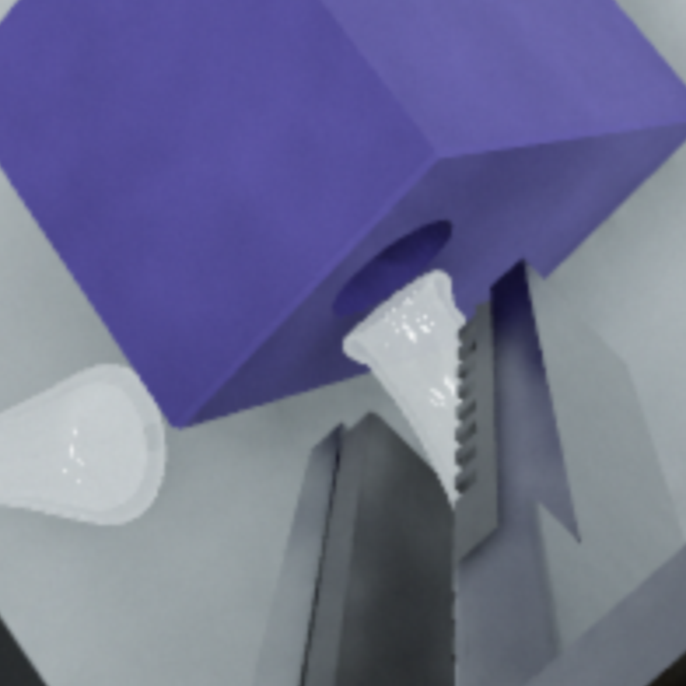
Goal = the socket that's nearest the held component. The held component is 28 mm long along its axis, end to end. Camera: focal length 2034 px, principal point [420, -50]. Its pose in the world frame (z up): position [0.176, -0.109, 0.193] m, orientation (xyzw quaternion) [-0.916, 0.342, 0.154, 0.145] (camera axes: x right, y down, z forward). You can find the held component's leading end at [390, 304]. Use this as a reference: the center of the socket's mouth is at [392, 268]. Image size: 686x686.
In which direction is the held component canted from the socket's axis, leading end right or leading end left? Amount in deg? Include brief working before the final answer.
Leading end at [390, 304]
10 mm back along its center line: [464, 405]
If it were straight, that would be at [462, 404]
The difference has a component of 0.4 px right
At about 12.59 px/mm, that's 0.4 / 12.59 = 0.0 mm
Its tail end leans asin(0.0 / 10) = 0° that way
Final answer: 0 degrees

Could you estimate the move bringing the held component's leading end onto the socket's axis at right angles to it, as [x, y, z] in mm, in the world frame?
[2.8, 0.0, 2.7]

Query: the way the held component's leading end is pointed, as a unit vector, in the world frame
[0.03, 0.99, 0.12]

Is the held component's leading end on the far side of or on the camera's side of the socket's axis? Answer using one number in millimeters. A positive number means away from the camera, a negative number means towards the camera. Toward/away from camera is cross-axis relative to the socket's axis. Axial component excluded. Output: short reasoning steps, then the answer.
Leading end at [390, 304], socket at [392, 268]
Gap along the axis ≈ 1.4 mm
Pushed straight in, it lands at [380, 291]
Its miss has a component of 10.9 px away from the camera
Scale that way ≈ 3.23 px/mm
Offset = 10.9 / 3.23 = 3.4 mm
Final answer: 3.4

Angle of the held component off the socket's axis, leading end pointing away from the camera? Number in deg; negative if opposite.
-7

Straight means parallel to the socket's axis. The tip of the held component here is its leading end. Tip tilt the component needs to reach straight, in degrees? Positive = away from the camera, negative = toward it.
+7°
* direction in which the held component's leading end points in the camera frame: [-0.60, -0.76, 0.26]
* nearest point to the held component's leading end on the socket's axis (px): [402, 282]
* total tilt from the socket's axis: 7 degrees
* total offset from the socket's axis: 3.9 mm
